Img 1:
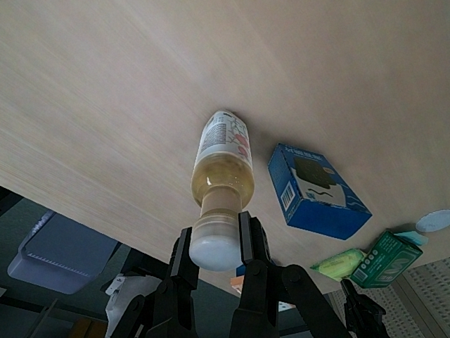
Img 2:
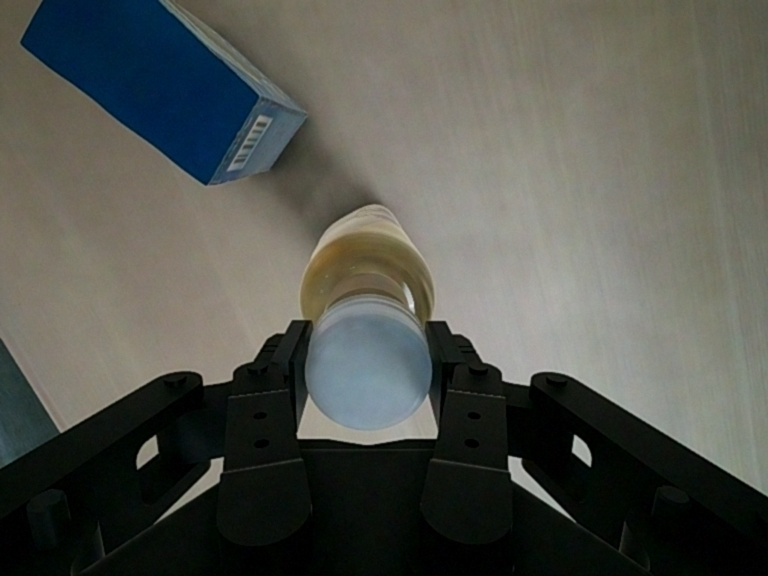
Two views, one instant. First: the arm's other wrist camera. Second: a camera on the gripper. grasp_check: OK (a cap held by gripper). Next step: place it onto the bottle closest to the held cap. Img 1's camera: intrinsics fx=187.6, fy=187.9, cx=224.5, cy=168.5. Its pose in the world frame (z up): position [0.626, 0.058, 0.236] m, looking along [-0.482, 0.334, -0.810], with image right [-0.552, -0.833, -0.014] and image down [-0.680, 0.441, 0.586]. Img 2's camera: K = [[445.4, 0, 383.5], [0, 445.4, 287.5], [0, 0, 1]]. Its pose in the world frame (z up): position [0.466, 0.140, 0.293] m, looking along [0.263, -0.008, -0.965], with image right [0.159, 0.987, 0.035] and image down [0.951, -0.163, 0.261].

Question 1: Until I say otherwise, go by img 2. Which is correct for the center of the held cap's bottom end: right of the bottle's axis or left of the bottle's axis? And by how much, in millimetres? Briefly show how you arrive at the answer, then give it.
Leading end at (368, 349), bottle at (367, 334)
Gap along the axis ≈ 9.2 mm
Pushed straight on, it lands at (368, 339)
Its miss has a component of 0.9 px right
Scale that way ≈ 2.72 px/mm
Offset = 0.9 / 2.72 = 0.3 mm
Final answer: right, 0.3 mm

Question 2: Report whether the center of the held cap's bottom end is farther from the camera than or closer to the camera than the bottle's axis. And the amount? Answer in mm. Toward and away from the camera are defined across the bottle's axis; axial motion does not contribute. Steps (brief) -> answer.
Img 2: leading end at (368, 349), bottle at (367, 334)
Img 1: leading end at (219, 231), bottle at (221, 223)
Let g be the gap along the axis, d the offset away from img 2's camera, and s the offset to the right in img 2
s ≈ 0.3 mm
In img 2 it looks 5.5 mm out along the axis: 0.36 g + 0.93 d = 5.5
In img 1 it looks 6.1 mm out along the axis: 0.79 g - 0.55 d + 0.27 s = 6.1
Solving: g = 9.2 mm, d = 2.3 mm
Final answer: farther, 2.3 mm

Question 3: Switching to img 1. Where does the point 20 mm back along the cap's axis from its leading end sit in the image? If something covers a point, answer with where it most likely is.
(217, 256)

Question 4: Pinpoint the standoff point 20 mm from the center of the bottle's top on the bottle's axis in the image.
(220, 246)

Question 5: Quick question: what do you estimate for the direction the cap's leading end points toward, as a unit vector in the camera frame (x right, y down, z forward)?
[0.03, -0.57, 0.82]

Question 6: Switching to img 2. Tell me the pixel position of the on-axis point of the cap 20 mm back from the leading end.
(368, 377)

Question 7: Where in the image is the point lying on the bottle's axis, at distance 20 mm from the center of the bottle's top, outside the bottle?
(367, 356)

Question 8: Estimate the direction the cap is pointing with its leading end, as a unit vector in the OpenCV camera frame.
[-0.04, -0.29, 0.96]

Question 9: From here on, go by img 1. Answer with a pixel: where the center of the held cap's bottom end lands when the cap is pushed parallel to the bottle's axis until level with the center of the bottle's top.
(219, 221)

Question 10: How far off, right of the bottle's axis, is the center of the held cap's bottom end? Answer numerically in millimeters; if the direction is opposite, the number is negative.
-1.3

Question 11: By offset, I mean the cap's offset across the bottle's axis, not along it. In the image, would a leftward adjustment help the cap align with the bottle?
No
